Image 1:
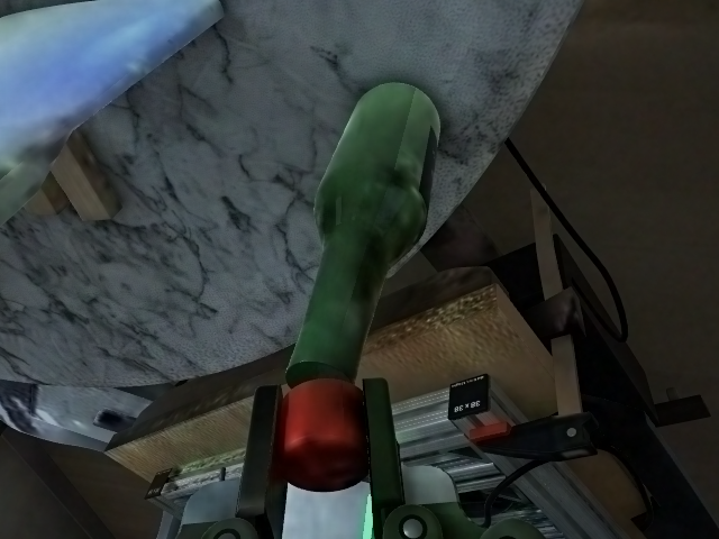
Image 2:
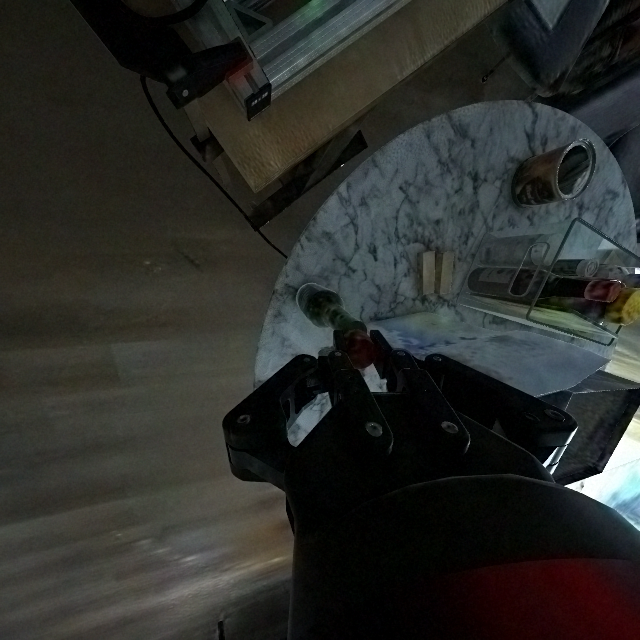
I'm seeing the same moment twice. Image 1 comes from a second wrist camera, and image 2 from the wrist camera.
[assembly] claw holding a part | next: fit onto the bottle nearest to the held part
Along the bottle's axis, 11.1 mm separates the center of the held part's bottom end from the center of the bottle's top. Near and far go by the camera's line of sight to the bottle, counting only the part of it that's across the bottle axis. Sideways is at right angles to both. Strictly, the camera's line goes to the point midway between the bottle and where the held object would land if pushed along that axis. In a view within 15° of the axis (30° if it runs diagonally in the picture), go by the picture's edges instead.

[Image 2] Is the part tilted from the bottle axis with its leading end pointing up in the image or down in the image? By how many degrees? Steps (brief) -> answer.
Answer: Leading end at (355, 343)
10 mm back along its center line: (357, 349)
If it were straight, that would be at (360, 348)
The difference has a component of 2.8 px down in the image
At about 1.33 px/mm, that's 2.8 / 1.33 = 2.1 mm
Its tail end leans asin(2.1 / 10) = 12° that way, so its leading end points up in the image
Answer: Up, 12°

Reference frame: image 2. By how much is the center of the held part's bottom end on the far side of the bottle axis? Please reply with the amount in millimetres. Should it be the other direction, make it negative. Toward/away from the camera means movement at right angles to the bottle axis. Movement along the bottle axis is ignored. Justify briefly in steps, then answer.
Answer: Image 2: leading end at (355, 343), bottle at (355, 332)
Image 1: leading end at (325, 408), bottle at (318, 384)
Let g be the gap along the axis, d the offset away from image 2's camera, and s the offset downward in image 2
s ≈ 7.0 mm
In image 2 it looks 4.9 mm out along the axis: 0.52 g + 0.85 d - 0.03 s = 4.9
In image 1 it looks 5.7 mm out along the axis: 0.82 g - 0.25 d - 0.51 s = 5.7
Solving: g = 11.1 mm, d = -0.8 mm
Answer: -0.8

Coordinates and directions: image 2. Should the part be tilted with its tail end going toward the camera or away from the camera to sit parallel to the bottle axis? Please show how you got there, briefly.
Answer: Leading end at (355, 343)
10 mm back along its center line: (357, 349)
If it were straight, that would be at (360, 348)
The difference has a component of 1.5 px toward the camera
At about 1.12 px/mm, that's 1.5 / 1.12 = 1.3 mm
Its tail end leans asin(1.3 / 10) = 7° that way, so its leading end points away from the camera
Answer: Away

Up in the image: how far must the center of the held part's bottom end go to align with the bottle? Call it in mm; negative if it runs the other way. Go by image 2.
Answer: 7.0

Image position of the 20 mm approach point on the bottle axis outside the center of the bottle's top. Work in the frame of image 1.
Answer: (301, 443)

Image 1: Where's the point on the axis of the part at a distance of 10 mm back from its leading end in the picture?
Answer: (325, 438)

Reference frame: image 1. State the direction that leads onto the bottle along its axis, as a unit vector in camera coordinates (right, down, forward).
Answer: [0.18, -0.65, 0.74]

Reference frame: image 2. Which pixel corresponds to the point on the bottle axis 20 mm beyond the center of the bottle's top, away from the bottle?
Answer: (366, 341)

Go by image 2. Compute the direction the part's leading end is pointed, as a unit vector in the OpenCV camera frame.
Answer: [-0.02, -0.34, 0.94]

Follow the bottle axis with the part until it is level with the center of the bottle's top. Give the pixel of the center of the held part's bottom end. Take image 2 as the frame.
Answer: (349, 338)

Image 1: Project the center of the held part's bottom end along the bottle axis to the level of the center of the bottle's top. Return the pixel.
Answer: (334, 376)
